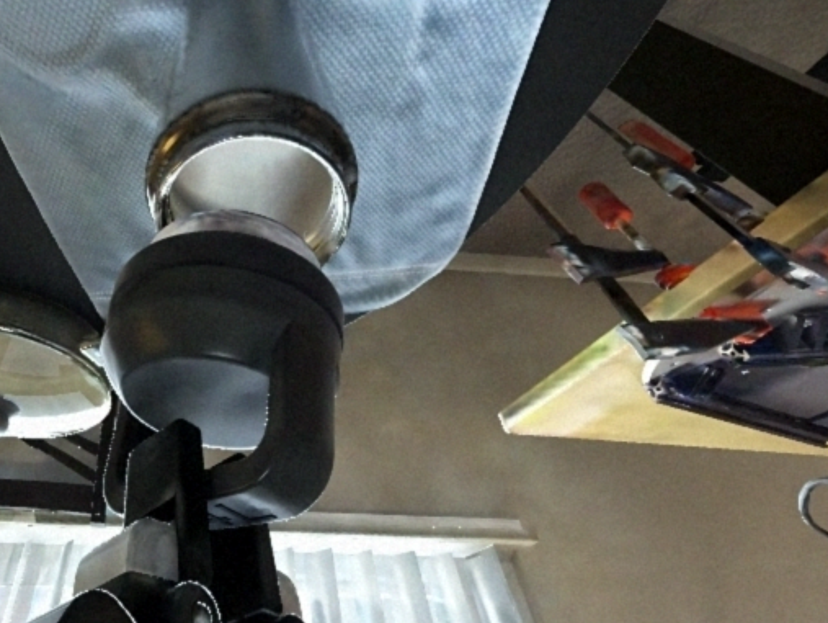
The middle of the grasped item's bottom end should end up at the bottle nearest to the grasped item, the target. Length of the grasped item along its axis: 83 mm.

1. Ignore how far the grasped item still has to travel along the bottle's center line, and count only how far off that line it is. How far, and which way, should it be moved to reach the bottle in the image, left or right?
8 mm right
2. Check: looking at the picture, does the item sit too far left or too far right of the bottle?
Too far left
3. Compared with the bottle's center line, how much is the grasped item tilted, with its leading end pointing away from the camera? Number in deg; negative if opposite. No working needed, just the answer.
+1
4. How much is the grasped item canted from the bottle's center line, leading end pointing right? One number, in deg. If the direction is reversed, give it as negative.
+6
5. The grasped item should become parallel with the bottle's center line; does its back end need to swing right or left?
right
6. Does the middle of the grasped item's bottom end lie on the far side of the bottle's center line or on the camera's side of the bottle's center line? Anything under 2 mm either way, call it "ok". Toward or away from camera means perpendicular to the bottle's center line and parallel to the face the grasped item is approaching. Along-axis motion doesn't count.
far side
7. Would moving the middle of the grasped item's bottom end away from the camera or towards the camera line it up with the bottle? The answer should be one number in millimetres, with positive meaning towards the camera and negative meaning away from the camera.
+14
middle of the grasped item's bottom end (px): [231, 283]
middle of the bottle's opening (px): [251, 227]
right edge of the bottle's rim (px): [346, 223]
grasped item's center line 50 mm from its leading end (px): [213, 402]
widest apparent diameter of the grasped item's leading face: 180 px
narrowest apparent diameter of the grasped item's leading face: 126 px
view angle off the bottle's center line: 39 deg
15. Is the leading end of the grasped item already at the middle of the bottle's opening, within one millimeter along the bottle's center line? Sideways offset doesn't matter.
no
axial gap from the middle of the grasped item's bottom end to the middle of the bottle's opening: 15 mm
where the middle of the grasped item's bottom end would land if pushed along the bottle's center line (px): [231, 256]
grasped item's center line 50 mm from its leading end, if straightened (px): [232, 404]
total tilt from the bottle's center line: 6 deg
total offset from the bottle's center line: 17 mm
